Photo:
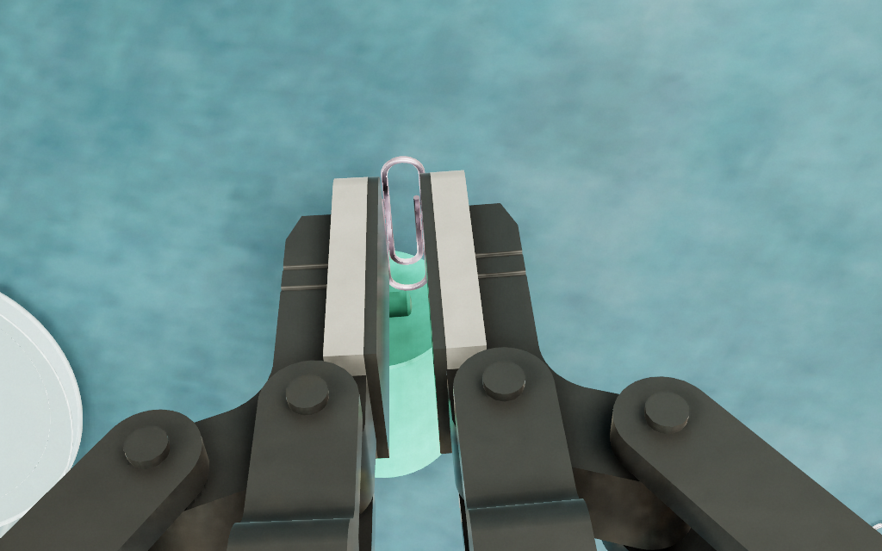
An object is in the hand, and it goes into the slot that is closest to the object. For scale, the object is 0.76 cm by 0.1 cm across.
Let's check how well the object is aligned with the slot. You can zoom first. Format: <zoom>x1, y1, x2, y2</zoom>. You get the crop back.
<zoom>310, 170, 530, 390</zoom>
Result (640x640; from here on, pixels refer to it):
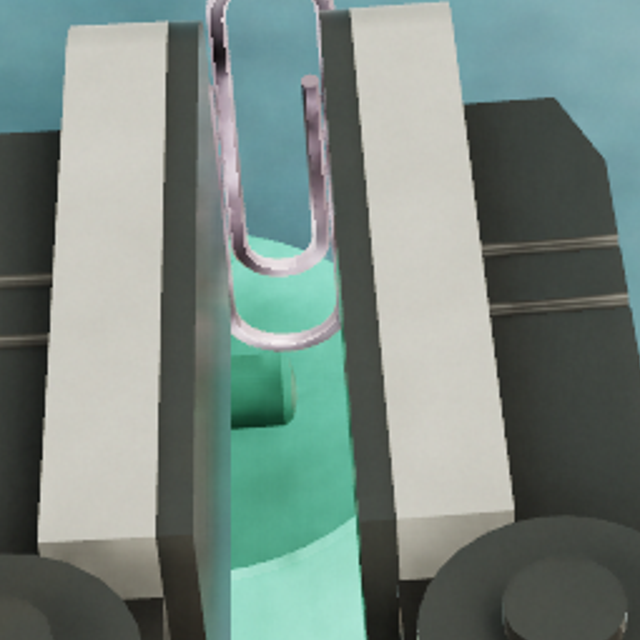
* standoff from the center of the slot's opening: 5.4 mm
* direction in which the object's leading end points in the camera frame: [0.04, 0.68, 0.73]
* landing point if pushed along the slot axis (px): (293, 410)
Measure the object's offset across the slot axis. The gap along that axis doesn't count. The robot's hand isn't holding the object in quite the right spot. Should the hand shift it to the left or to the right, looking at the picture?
It should shift it to the left.
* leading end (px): (289, 348)
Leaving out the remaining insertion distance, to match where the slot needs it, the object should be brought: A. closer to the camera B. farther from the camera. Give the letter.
B
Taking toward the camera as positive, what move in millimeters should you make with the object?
-1.8 mm
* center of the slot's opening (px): (191, 395)
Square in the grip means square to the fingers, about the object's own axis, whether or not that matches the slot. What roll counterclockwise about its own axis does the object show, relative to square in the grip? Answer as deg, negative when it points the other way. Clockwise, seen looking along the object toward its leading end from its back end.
1
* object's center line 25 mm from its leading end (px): (261, 22)
